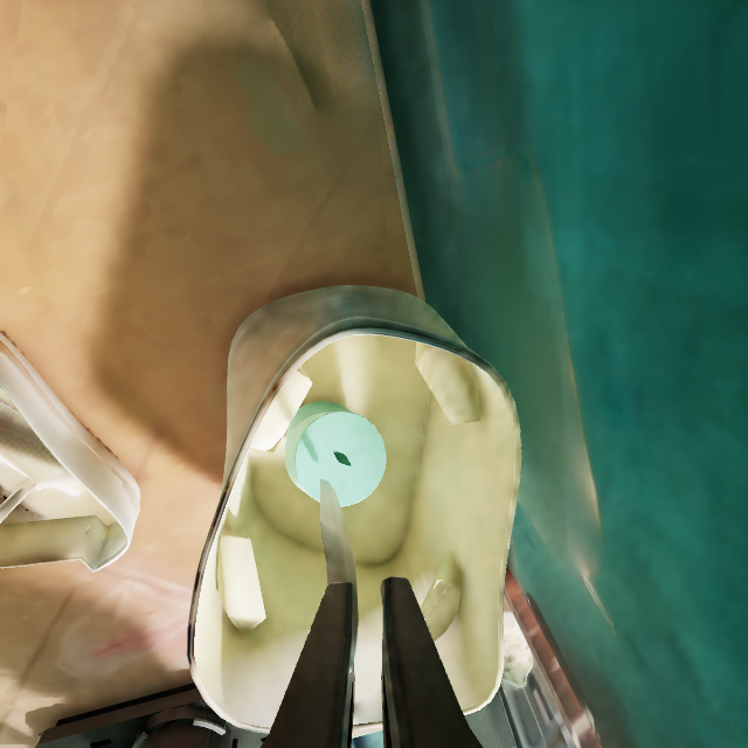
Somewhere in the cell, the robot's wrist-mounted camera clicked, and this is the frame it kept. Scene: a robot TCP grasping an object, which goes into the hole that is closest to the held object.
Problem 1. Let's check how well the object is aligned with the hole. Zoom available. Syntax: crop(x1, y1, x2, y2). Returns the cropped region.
crop(260, 420, 380, 540)
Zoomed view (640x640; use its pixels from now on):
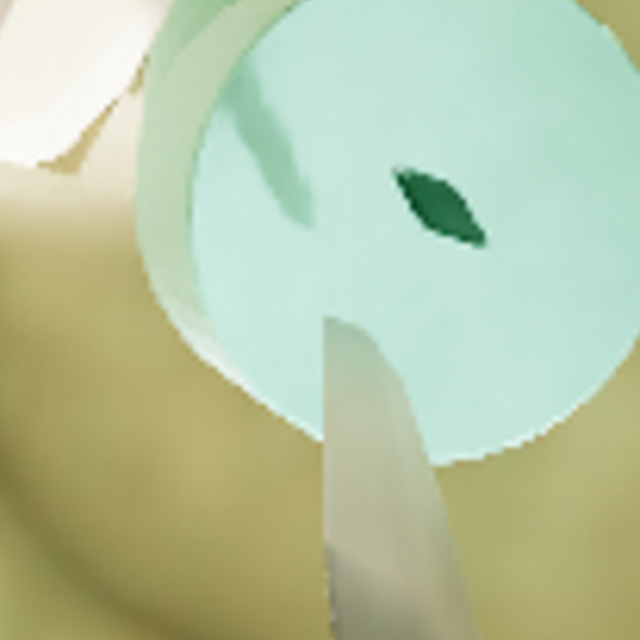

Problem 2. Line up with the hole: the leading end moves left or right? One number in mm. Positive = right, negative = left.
+8.6

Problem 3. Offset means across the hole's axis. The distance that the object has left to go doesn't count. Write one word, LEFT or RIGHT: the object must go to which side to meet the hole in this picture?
RIGHT

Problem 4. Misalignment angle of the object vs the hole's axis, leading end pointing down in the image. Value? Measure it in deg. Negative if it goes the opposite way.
-3

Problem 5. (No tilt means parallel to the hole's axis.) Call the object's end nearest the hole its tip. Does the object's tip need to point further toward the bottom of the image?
Yes

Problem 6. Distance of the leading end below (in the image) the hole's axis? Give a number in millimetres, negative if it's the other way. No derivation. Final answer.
+10.9

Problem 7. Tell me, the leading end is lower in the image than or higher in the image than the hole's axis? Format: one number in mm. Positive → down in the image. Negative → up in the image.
+10.9

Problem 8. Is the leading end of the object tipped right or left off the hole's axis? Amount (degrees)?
Right, 12 deg

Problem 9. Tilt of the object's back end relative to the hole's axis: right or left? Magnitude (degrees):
Left, 12 deg

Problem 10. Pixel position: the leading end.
(360, 339)

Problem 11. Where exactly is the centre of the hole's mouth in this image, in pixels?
(439, 206)

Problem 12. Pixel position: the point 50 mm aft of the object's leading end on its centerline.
(375, 459)

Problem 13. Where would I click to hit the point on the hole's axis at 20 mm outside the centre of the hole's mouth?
(499, 221)

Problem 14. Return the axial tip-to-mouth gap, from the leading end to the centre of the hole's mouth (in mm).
6.3 mm

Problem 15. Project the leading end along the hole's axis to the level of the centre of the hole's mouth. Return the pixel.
(344, 331)

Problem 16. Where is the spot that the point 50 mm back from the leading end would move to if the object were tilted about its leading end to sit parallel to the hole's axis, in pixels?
(523, 419)

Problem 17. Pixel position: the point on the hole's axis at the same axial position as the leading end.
(457, 210)
